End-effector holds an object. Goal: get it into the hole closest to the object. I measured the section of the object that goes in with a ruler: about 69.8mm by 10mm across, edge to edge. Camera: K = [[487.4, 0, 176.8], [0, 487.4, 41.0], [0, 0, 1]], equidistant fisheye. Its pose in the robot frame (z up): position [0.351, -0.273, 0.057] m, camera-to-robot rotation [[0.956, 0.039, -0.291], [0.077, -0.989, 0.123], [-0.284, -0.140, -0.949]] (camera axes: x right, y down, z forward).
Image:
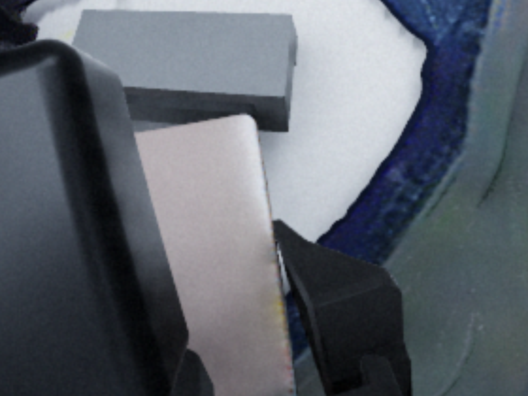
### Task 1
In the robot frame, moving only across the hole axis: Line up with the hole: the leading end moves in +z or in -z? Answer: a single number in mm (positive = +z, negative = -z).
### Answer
-1.0
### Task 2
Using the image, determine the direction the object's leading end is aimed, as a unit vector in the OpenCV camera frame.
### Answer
[-0.09, -0.83, 0.55]
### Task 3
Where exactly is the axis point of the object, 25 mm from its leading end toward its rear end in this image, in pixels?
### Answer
(179, 185)
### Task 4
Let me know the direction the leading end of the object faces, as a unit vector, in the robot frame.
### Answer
[-0.28, 0.88, -0.38]
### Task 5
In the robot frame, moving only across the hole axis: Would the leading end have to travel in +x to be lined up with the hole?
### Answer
no
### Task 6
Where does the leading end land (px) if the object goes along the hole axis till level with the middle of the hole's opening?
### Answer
(179, 102)
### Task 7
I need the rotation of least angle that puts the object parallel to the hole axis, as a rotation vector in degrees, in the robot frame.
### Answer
[1, -6, -15]
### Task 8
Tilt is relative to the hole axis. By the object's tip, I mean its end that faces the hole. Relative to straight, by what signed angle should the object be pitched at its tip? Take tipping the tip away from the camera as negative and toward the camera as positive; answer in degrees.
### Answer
+6°
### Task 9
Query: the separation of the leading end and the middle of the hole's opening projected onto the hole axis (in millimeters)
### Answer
12.5
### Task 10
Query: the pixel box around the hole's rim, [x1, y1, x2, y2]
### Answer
[95, 91, 257, 114]
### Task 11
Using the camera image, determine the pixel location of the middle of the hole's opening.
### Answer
(174, 103)
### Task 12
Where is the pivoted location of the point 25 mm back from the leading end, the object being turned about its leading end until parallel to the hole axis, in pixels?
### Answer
(163, 186)
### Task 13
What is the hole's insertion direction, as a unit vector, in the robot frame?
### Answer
[0.00, 0.93, -0.37]
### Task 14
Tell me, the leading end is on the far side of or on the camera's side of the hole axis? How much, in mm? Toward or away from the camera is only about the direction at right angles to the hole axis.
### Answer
Hard to tell from this view: somewhere between 8.0 mm to the camera's side and 2.0 mm to the far side. A closer look or another angle would help.
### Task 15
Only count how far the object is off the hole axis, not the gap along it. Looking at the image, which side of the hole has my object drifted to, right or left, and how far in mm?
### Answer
Right, 2.1 mm
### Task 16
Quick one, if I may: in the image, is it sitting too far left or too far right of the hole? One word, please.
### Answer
right
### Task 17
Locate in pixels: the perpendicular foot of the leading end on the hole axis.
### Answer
(169, 129)
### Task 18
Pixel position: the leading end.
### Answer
(174, 129)
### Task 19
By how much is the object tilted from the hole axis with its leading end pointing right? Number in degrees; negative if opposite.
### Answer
-15
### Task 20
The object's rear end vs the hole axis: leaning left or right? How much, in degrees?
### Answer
15° right
